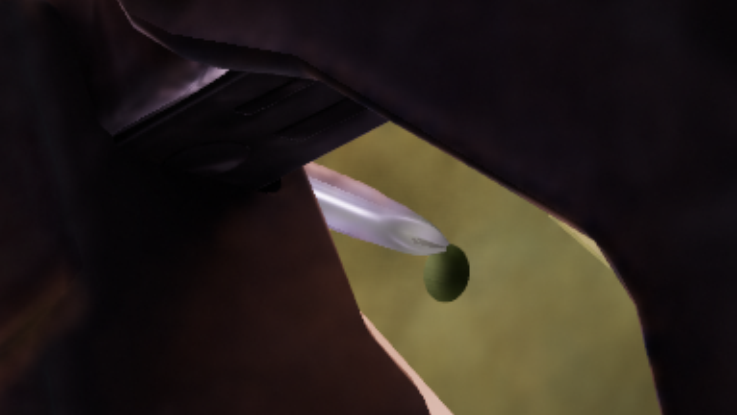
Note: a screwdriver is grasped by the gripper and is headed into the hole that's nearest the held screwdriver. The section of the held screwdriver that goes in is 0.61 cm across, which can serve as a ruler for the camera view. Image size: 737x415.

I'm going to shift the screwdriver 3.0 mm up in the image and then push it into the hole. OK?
No. That move goes the wrong way. Tilt the screwdriver's back end 5° down in the image and 9° toward the camera, pivoting on its leading end. Move the screwdriver 3.0 mm down in the image. Then slide it straight in.
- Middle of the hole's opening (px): (446, 272)
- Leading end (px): (444, 245)
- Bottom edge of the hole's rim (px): (439, 302)
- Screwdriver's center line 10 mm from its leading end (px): (382, 220)
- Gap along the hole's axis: 1.7 mm
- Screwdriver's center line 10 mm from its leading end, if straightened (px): (389, 230)
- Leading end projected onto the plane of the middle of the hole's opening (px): (453, 247)
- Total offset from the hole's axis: 3.0 mm
